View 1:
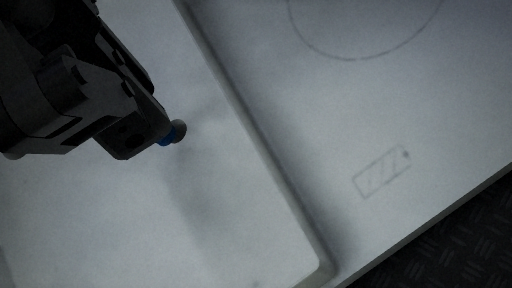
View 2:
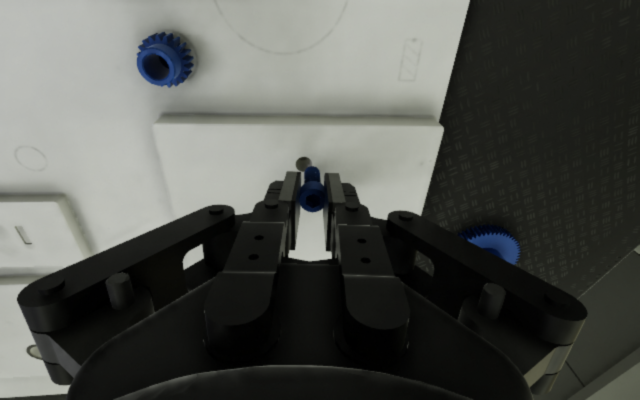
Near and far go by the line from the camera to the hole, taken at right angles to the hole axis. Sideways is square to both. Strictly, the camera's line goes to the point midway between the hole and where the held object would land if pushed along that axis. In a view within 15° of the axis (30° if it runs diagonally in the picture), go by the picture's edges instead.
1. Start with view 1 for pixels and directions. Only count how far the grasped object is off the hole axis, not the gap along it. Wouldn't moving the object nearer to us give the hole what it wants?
No

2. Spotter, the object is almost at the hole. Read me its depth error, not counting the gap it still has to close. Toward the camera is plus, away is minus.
+3.0 mm

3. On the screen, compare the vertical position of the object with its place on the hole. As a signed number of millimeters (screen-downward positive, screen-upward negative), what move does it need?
-2.9 mm

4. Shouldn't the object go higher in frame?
Yes
